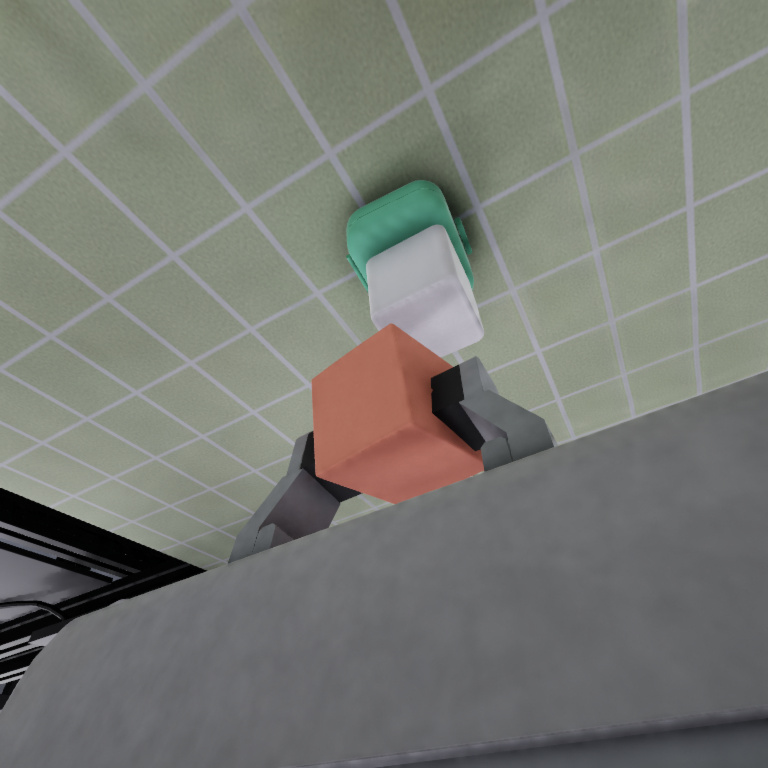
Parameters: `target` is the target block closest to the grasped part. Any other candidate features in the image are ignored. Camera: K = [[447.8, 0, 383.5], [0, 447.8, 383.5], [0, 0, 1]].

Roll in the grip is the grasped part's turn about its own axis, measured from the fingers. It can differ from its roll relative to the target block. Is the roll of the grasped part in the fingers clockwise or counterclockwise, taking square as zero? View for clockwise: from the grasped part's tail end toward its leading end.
Counterclockwise

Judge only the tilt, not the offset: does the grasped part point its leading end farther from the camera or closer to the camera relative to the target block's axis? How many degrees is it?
Closer, 5°

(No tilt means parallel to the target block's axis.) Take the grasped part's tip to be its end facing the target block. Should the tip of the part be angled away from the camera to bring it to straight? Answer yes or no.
yes

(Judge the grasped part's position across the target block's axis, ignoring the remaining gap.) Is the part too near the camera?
Yes

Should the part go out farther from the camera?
Yes

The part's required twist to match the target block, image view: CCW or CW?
CW
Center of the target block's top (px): (428, 328)
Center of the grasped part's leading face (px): (388, 376)
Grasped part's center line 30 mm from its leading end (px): (400, 460)
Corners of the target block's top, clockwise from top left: (364, 316), (456, 273), (487, 339), (406, 374)
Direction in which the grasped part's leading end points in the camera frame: [-0.10, -0.78, 0.62]
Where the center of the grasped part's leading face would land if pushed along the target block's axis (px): (383, 331)
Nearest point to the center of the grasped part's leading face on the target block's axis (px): (438, 373)
